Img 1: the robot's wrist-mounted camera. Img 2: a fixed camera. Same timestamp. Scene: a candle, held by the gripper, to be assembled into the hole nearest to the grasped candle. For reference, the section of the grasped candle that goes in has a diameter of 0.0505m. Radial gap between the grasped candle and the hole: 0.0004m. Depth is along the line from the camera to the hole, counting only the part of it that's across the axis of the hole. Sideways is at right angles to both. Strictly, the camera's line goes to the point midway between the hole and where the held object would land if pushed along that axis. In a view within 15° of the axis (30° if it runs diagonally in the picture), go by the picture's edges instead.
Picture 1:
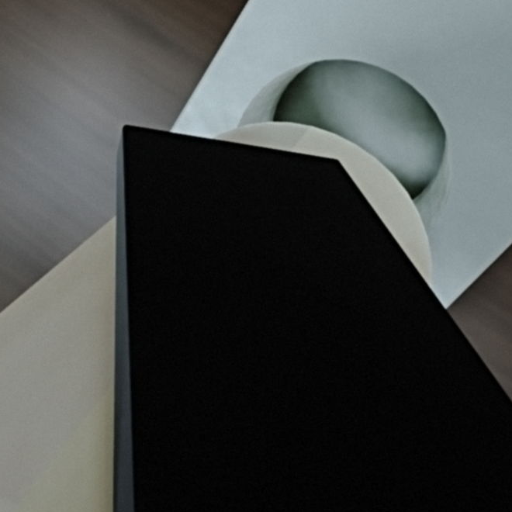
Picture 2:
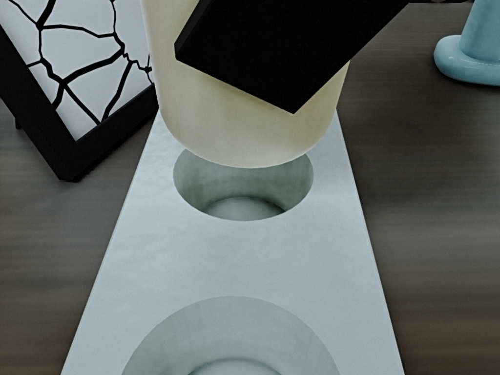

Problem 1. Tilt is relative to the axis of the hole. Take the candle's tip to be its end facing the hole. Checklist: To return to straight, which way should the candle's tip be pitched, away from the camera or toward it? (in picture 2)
The tip should be pitched 10° toward the camera.
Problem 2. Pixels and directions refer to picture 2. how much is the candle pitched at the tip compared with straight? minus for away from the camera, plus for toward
-10°
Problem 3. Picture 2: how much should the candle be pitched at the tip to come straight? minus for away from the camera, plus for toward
+10°
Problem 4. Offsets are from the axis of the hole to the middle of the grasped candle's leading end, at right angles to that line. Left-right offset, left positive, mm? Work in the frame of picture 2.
-0.9 mm
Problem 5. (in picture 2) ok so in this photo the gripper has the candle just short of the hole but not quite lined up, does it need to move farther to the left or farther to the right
farther to the left
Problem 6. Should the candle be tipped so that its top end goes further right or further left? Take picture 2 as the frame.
left
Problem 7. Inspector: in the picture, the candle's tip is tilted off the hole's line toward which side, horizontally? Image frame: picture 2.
Left
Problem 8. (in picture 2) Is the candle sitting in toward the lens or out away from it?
in
